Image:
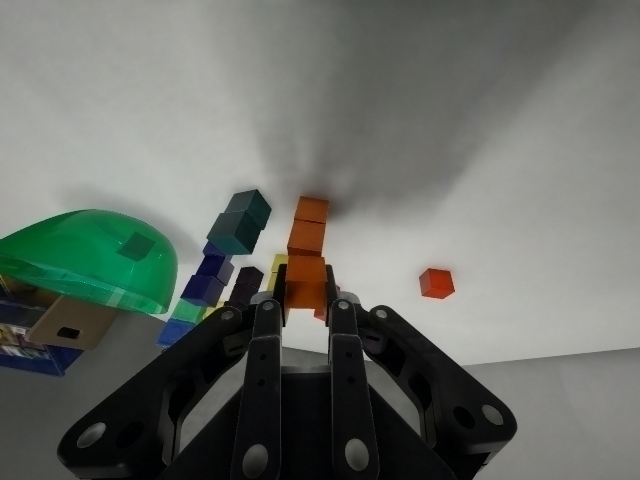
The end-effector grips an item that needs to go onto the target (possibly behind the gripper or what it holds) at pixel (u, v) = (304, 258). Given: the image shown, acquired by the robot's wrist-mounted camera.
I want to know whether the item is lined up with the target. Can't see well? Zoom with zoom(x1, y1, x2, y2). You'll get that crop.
zoom(260, 230, 360, 330)
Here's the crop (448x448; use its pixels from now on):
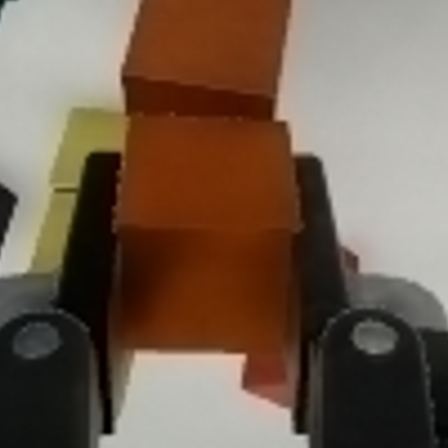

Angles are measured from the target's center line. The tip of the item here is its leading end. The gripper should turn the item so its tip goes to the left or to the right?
So the tip goes to the right.

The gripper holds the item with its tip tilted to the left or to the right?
The tip is tilted to the left.

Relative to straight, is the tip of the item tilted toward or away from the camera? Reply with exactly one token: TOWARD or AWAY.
AWAY

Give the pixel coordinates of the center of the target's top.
(198, 126)

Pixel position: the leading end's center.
(205, 177)

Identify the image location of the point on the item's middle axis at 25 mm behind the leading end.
(204, 292)

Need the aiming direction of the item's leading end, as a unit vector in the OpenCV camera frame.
[-0.05, -0.53, 0.85]

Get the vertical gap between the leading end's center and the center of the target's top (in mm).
9.4 mm

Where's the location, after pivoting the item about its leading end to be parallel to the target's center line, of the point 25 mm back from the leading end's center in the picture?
(175, 326)

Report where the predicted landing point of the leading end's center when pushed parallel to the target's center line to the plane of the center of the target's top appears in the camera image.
(214, 128)

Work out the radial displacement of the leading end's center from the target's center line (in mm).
2.9 mm
